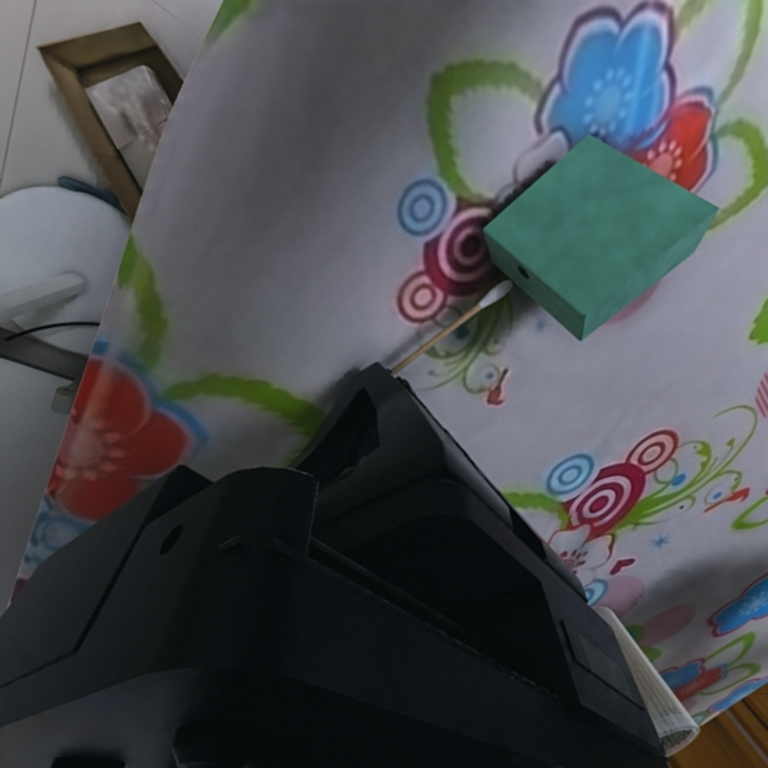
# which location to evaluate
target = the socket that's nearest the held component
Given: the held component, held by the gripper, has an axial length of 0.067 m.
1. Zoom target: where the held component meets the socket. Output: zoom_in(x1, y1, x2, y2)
zoom_in(410, 230, 550, 370)
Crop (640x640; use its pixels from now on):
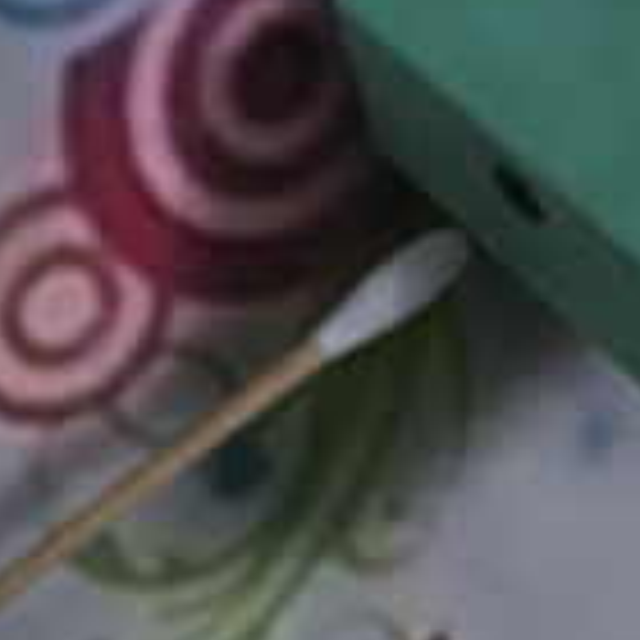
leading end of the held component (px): (465, 237)
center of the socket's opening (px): (517, 193)
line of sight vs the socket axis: 74°
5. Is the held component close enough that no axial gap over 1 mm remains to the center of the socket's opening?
no
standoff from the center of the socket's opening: 0.0028 m
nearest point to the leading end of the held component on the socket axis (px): (483, 223)
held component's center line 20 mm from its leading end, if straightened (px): (239, 429)
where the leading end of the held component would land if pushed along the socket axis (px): (499, 209)
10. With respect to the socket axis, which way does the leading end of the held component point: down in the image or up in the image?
down
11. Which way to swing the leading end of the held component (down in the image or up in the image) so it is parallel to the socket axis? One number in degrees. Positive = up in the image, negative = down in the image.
3
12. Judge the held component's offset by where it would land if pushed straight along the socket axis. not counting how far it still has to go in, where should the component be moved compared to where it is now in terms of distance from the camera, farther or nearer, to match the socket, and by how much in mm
nearer, 5.6 mm
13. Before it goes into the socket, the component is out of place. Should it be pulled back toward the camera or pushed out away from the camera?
Pulled back
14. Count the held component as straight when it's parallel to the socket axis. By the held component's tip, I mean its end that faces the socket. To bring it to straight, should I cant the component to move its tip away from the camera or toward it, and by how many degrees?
Tip away from the camera, 4°
